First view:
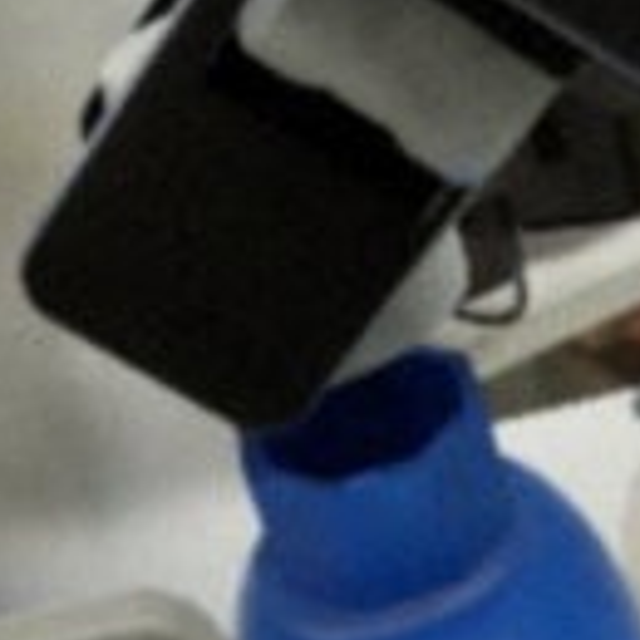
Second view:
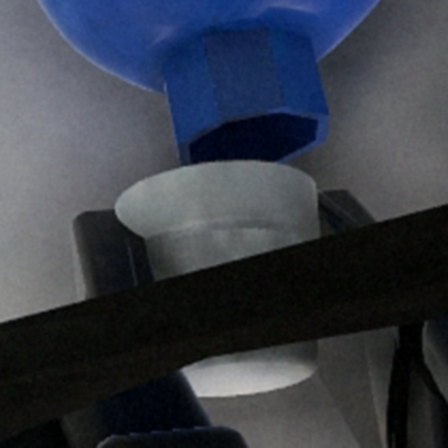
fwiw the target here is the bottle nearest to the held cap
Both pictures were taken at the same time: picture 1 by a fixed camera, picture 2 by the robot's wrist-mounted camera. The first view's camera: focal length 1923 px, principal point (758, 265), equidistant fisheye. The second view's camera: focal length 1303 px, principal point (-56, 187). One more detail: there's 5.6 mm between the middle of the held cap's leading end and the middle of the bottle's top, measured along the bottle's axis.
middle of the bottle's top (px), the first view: (359, 412)
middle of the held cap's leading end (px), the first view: (308, 318)
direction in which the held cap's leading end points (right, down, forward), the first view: [0.15, 0.87, 0.47]
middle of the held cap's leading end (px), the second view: (213, 196)
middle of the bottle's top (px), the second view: (252, 142)
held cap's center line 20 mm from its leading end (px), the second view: (236, 350)
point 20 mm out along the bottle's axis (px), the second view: (286, 293)
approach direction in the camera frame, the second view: [-0.11, -0.92, 0.38]
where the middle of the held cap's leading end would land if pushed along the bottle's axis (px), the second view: (205, 156)
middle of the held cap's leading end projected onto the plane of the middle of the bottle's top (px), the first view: (327, 378)
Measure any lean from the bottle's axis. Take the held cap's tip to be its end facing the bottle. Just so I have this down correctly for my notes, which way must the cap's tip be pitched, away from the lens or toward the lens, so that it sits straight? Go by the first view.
Away
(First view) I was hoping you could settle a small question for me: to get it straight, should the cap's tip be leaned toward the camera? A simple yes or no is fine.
No
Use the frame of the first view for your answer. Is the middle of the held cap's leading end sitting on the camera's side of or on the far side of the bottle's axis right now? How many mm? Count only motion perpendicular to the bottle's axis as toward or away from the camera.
far side, 6 mm
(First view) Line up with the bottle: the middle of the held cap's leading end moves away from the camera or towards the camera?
towards
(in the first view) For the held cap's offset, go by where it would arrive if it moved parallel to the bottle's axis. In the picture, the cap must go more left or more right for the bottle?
More right
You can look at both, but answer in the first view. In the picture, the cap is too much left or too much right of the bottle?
Too much left
